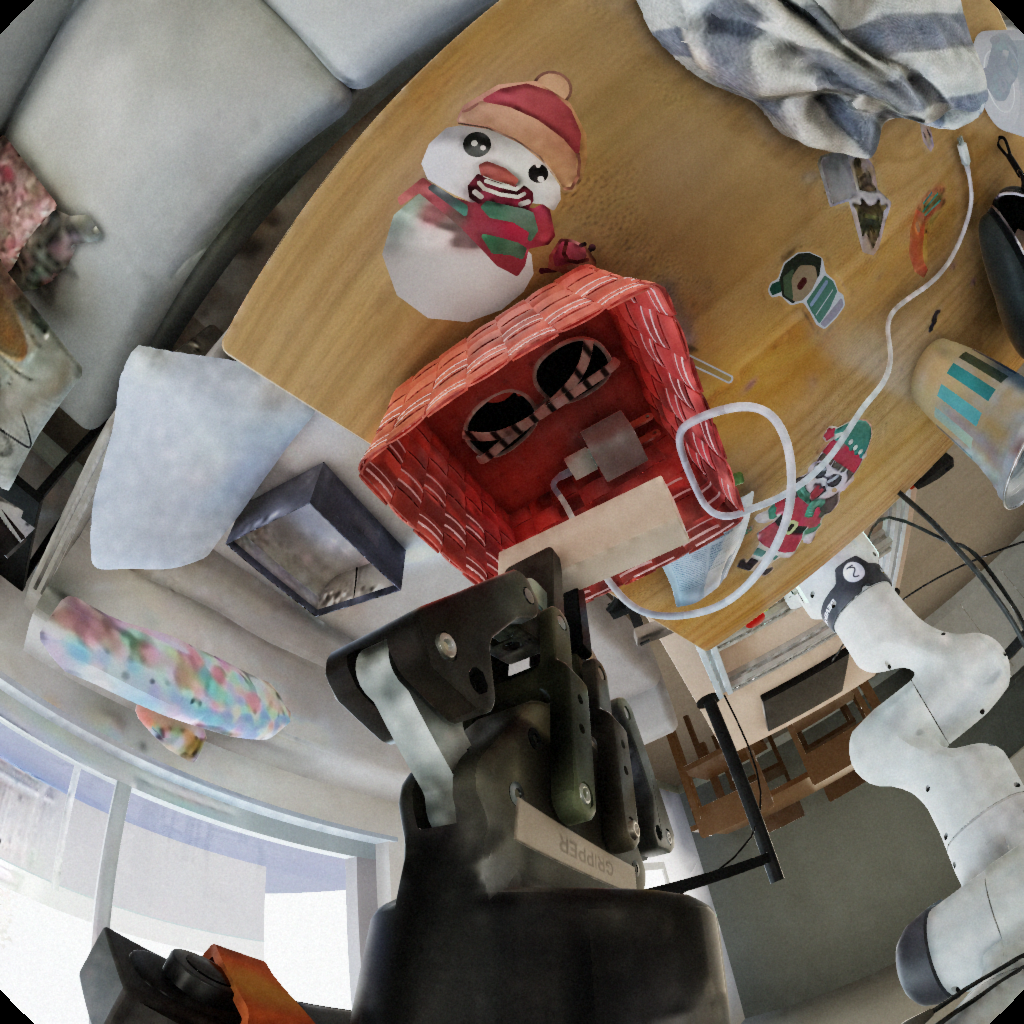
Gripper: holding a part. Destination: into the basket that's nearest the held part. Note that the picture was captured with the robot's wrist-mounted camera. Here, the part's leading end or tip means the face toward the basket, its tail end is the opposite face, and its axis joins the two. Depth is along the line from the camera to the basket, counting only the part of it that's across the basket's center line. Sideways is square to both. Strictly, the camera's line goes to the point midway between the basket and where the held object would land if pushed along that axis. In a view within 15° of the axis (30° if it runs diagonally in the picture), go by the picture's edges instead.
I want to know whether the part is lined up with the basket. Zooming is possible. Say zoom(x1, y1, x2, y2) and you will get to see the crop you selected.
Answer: zoom(270, 200, 830, 760)
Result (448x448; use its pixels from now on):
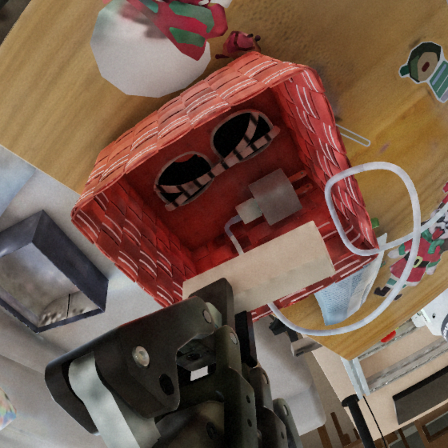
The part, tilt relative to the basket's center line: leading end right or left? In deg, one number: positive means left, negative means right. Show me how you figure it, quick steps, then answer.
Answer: Leading end at (251, 261)
20 mm back along its center line: (256, 290)
If it were straight, that would be at (261, 288)
The difference has a component of 5.6 px left
At about 2.11 px/mm, that's 5.6 / 2.11 = 2.7 mm
Its tail end leans asin(2.7 / 20) = 8° that way, so its leading end points right
Answer: -8
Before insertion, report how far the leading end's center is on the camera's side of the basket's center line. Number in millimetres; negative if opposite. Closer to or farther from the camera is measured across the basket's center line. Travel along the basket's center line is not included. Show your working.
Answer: Leading end at (251, 261), basket at (244, 228)
Gap along the axis ≈ 16.2 mm
Pushed straight in, it lands at (244, 242)
Its miss has a component of 12.5 px away from the camera
Scale that way ≈ 1.44 px/mm
Offset = 12.5 / 1.44 = 8.7 mm
Answer: -8.7
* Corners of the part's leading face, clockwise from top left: (182, 281), (312, 219), (323, 239), (197, 297)
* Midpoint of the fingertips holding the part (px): (219, 304)
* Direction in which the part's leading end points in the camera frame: [-0.01, -0.65, 0.76]
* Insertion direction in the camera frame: [-0.14, -0.62, 0.77]
